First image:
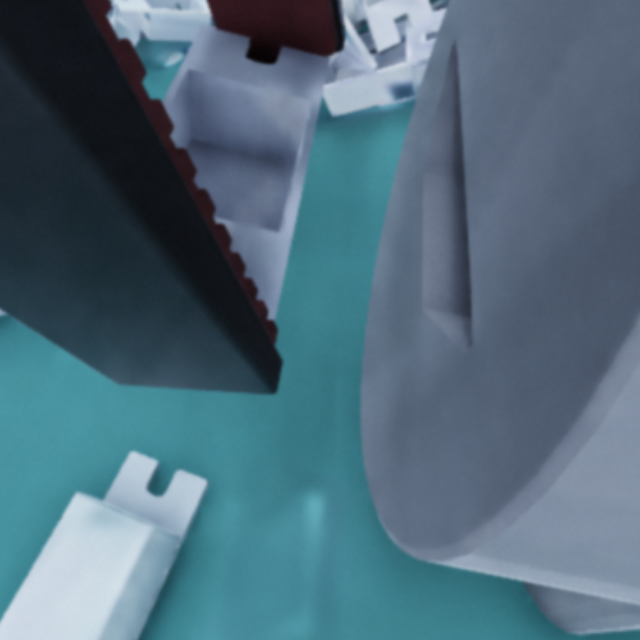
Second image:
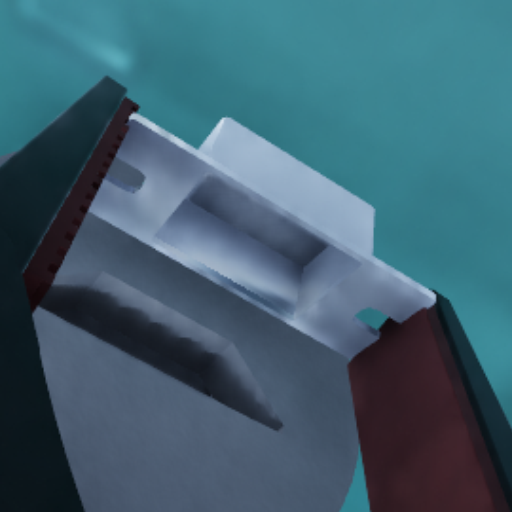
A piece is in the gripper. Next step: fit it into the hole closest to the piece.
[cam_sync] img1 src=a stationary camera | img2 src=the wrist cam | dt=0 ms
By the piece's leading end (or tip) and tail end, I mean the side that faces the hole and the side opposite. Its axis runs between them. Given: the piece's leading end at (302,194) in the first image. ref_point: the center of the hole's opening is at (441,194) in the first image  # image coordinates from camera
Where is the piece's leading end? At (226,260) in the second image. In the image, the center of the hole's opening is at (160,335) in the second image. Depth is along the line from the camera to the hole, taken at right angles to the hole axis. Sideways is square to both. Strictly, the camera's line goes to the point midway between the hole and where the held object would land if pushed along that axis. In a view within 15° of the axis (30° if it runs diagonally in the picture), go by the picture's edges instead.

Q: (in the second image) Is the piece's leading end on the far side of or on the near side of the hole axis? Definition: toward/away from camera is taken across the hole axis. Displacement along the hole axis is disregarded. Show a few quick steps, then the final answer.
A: The second image: leading end at (226,260), hole at (160,335)
The first image: leading end at (302,194), hole at (441,194)
Let g be the gap along the axis, d the offset away from the second image's camera, and s the offset to the right in the second image
s ≈ -0.3 mm
In the second image it looks 19.1 mm out along the axis: 0.67 g + 0.74 d = 19.1
In the first image it looks 21.4 mm out along the axis: 0.97 g + 0.2 d + 0.13 s = 21.4
Solving: g = 20.6 mm, d = 7.1 mm
=> Far side

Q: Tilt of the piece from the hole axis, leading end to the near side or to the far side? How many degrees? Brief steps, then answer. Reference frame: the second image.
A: If it were straight, the piece would be seen about 49° from end-on
It's seen about 48° from end-on
Its tail end leans 49 - 48 = 1° to the near side, so its leading end points to the far side
=> 1° to the far side

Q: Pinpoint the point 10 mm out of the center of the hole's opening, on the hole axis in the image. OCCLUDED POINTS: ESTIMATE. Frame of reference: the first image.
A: (375,181)

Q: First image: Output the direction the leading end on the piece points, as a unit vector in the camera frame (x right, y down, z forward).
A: [0.98, 0.20, -0.01]

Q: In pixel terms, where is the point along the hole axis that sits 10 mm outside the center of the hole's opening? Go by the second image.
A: (183,310)

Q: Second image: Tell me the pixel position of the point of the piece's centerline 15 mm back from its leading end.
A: (269,215)

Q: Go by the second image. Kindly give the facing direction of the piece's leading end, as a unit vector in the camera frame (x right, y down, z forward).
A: [-0.49, 0.54, 0.68]

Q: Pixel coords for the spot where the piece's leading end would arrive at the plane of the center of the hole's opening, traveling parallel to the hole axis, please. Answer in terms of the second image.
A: (176,315)

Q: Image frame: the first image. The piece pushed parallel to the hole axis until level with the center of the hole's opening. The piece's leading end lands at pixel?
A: (425,217)
